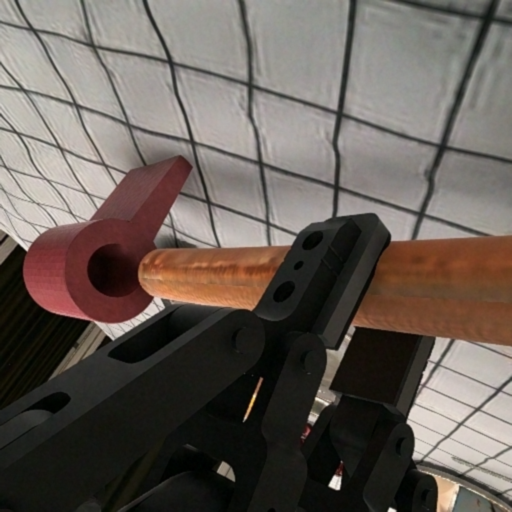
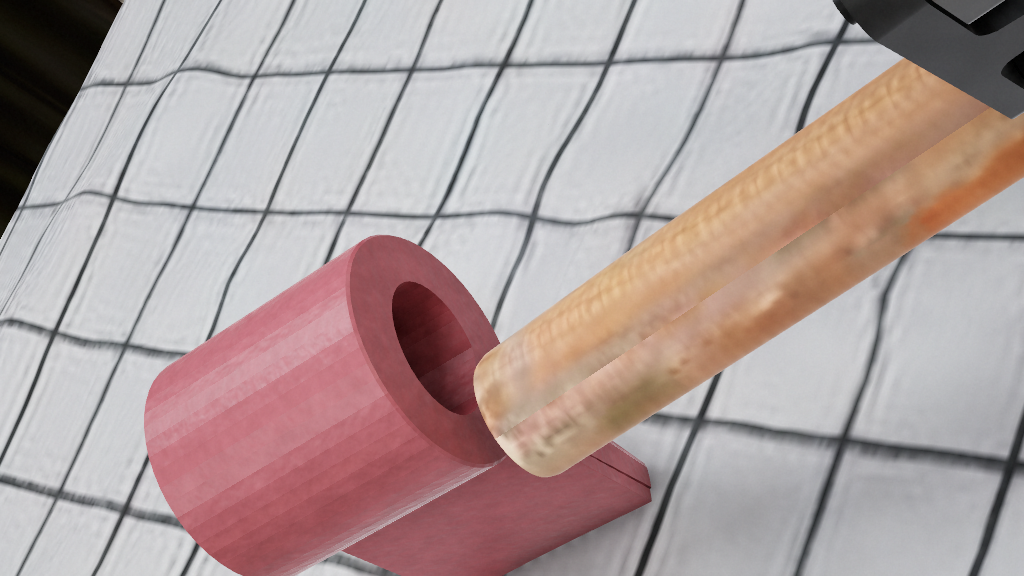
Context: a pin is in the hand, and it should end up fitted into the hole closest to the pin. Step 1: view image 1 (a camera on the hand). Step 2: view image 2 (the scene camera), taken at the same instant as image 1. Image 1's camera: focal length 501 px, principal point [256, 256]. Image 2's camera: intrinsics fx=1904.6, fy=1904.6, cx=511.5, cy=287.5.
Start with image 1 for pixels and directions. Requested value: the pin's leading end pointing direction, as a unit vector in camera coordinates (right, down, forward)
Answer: [-0.62, 0.00, 0.79]
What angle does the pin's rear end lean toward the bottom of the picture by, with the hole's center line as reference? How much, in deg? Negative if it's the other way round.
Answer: +1
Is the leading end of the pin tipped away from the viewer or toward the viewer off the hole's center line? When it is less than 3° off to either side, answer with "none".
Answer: away
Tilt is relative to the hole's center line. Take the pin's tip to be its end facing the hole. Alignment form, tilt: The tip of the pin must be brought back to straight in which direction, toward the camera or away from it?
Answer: The tip must be brought back 4° toward the camera.
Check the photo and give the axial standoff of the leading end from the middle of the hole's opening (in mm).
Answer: 8 mm
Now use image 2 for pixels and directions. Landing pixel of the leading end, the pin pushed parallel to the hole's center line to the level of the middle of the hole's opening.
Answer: [480, 439]
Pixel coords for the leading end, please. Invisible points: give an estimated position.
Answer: [514, 419]
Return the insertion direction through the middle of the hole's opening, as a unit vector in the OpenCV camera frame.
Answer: [-0.77, 0.47, 0.43]
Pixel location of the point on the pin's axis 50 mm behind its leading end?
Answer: [725, 276]
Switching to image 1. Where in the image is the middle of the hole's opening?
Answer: [116, 270]
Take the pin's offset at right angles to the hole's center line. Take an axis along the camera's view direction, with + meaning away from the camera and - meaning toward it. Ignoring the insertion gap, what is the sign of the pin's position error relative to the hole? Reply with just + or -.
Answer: +
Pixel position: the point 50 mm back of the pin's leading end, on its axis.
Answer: [219, 276]
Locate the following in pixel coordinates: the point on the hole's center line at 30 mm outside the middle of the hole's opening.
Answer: [149, 271]
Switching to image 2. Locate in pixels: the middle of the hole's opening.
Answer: [437, 347]
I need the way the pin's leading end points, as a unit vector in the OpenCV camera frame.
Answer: [-0.73, 0.53, 0.43]
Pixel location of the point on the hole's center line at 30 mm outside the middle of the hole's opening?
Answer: [561, 273]
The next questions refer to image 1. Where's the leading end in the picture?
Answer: [161, 273]
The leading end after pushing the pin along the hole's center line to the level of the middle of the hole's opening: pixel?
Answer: [152, 273]
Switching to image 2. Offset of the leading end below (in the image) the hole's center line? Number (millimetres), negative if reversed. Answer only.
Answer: +19
